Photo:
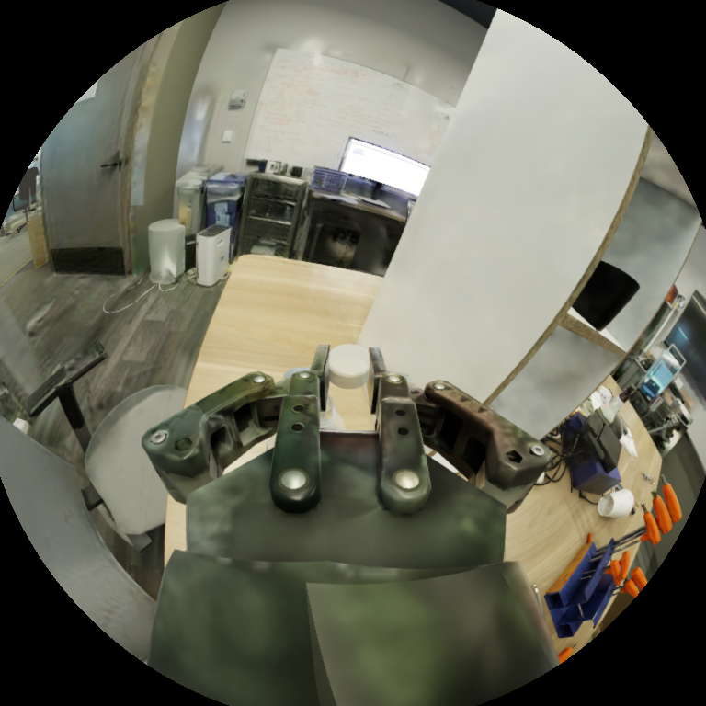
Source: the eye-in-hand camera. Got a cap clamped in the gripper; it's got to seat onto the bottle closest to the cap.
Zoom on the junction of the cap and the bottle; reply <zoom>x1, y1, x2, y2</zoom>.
<zoom>290, 330, 400, 440</zoom>
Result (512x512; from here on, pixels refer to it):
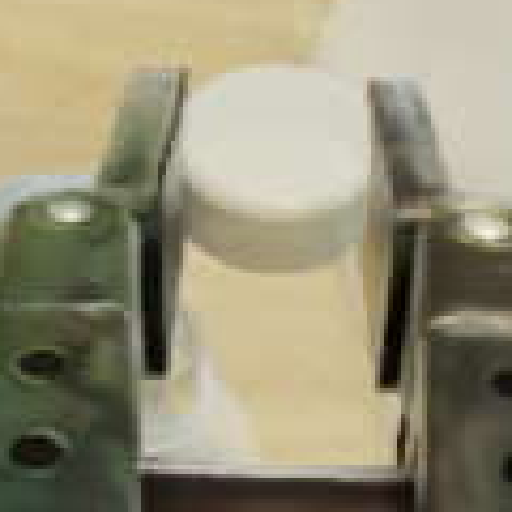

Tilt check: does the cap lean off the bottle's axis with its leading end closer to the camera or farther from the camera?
farther

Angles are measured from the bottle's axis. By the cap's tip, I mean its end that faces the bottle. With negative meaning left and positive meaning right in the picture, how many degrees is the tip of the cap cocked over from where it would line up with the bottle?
14°

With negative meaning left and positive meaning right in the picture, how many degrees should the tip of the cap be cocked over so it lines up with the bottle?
-14°

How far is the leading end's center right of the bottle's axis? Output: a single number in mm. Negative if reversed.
10.1
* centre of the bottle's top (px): [141, 326]
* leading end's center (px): [274, 194]
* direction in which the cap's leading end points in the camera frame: [-0.05, 0.71, 0.70]
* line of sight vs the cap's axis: 41°
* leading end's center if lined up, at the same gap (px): [201, 159]
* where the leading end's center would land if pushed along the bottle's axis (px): [203, 356]
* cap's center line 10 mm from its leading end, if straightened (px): [299, 138]
